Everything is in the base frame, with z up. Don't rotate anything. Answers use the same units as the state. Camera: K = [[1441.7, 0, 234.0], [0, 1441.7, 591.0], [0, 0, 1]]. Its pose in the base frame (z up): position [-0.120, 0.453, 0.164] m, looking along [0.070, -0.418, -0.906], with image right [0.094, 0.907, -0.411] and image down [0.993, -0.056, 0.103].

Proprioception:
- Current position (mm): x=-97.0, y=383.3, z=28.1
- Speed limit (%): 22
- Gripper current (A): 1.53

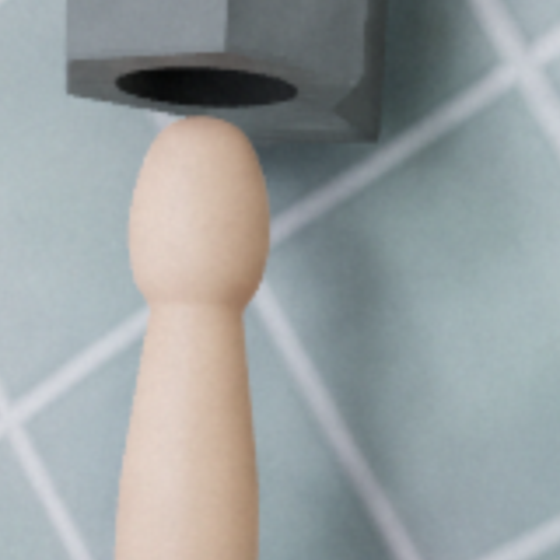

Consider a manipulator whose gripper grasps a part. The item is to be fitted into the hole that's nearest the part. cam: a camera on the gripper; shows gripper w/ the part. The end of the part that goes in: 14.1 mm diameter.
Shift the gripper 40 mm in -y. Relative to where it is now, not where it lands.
x=0.0, y=-40.0, z=0.0
